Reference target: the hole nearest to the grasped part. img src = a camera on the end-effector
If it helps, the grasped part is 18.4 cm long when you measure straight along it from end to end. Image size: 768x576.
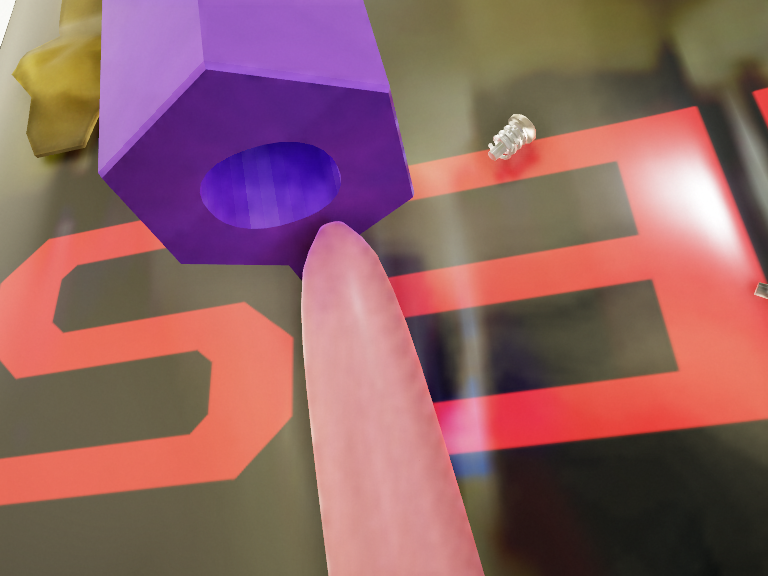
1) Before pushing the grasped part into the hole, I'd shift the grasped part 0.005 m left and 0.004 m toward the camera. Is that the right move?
No. Tilt the grasped part's back end 6° toward the camera, pivoting on its leading end. Then make that move, and slide it straight in.

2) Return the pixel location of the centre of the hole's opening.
(272, 188)

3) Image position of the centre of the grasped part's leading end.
(332, 228)

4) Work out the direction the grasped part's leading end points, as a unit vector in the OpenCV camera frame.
[-0.21, -0.89, 0.41]

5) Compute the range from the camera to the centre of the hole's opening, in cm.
5.8 cm

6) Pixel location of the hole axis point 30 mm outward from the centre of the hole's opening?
(326, 535)

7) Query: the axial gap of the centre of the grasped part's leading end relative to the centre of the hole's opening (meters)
0.002 m

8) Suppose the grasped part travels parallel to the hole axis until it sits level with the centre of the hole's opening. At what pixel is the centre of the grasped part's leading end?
(328, 208)
